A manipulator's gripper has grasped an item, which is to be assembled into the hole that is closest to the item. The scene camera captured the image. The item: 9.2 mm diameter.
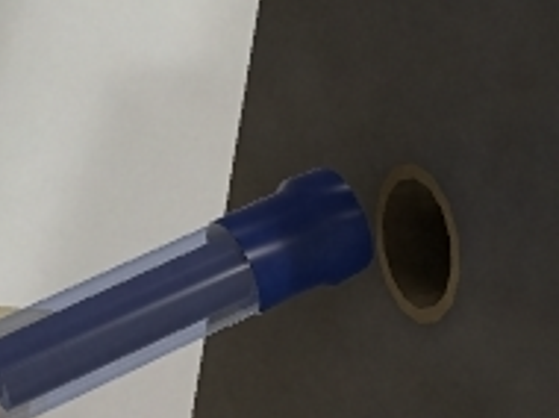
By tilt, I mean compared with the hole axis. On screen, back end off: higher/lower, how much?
Lower, 15°

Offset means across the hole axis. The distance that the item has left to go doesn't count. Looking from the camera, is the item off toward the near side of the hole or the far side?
Far side

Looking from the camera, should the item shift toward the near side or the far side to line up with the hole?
Near side

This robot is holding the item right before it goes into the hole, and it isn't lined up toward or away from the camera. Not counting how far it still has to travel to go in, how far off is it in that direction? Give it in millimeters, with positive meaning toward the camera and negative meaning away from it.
-1 mm

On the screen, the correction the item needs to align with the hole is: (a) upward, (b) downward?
(b) downward

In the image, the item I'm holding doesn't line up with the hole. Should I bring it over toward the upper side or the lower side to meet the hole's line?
lower

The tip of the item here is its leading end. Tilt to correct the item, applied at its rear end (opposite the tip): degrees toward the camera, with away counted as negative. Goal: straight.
4°

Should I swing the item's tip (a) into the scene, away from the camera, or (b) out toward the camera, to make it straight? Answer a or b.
a

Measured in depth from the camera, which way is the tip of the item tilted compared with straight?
Toward the camera
